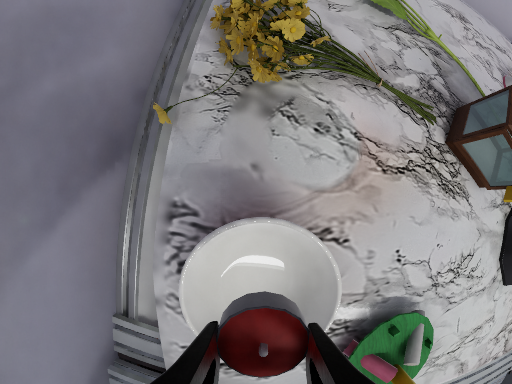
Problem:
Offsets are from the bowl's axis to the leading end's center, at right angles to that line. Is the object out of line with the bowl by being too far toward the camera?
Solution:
Yes
